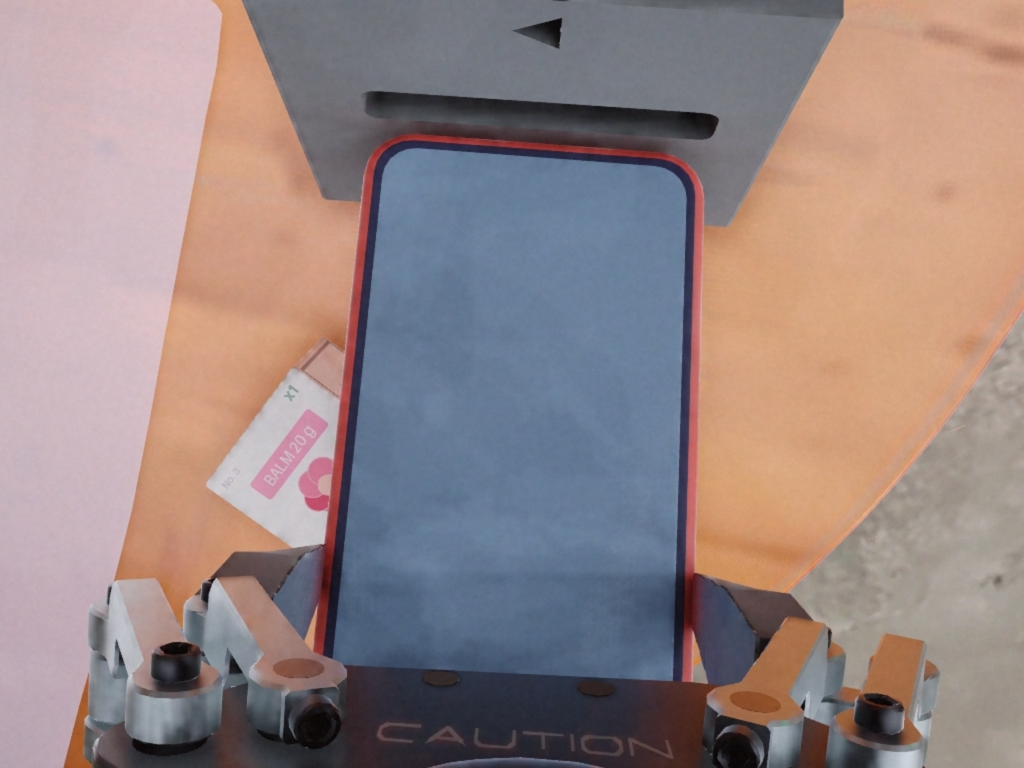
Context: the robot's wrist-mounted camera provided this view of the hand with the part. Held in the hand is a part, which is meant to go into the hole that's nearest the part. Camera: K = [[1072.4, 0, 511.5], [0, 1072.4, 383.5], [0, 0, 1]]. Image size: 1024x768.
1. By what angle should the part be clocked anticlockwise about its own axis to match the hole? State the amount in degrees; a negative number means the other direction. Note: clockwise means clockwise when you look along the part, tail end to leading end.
1
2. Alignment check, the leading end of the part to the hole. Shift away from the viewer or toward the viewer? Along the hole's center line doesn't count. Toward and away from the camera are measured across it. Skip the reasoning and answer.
Toward
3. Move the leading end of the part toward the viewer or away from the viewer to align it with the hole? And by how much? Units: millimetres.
11 mm toward
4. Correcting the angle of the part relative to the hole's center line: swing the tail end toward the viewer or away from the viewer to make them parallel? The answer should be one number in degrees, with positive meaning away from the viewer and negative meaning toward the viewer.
1
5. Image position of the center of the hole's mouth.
(539, 115)
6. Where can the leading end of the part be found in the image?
(536, 149)
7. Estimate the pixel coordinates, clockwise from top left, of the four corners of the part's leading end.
(392, 128), (682, 150), (674, 170), (395, 149)
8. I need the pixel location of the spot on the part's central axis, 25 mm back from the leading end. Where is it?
(530, 250)
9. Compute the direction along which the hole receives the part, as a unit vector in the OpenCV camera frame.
[0.07, -0.97, 0.23]
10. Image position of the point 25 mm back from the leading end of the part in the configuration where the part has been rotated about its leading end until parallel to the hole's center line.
(529, 250)
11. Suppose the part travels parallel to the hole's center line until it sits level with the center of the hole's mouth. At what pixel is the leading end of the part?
(537, 138)
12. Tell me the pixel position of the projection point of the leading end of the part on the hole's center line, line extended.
(538, 127)
